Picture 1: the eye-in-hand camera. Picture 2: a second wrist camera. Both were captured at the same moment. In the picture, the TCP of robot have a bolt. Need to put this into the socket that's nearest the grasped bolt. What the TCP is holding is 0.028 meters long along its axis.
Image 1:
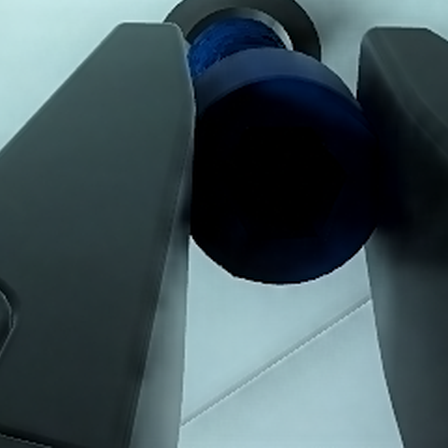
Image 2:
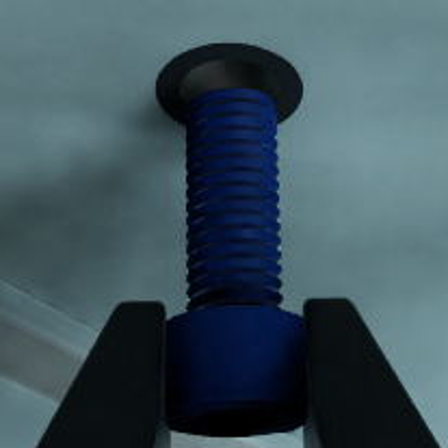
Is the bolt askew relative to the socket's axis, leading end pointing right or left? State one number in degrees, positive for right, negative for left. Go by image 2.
-0.6
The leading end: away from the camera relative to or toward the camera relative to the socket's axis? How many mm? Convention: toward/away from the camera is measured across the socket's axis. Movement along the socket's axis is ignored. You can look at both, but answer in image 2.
0 mm
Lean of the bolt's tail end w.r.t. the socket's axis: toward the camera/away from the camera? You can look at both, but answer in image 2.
away
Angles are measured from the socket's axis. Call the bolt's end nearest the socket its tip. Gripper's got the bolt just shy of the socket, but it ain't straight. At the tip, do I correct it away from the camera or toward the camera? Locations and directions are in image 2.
Away
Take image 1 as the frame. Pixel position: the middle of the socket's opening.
(236, 60)
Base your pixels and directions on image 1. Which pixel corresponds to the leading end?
(237, 68)
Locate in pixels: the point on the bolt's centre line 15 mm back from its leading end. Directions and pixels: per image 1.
(258, 121)
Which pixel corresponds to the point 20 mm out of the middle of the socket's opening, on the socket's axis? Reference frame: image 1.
(265, 195)
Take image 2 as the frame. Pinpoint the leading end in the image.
(231, 108)
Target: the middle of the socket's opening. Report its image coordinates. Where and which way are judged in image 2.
(229, 91)
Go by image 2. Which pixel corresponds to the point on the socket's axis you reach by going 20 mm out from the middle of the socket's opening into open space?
(230, 282)
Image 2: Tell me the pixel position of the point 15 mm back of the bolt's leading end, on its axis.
(234, 267)
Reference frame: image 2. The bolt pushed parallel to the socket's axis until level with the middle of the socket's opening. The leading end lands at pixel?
(231, 92)
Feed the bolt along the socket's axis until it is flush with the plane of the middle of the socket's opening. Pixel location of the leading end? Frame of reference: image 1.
(235, 58)
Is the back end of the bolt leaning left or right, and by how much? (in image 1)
Right, 2.4°
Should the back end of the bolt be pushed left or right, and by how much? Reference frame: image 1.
Left, 2.4°
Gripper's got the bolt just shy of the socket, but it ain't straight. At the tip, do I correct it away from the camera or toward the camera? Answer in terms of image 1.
Toward
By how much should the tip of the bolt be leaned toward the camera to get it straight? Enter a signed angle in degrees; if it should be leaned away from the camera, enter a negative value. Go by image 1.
12.2°
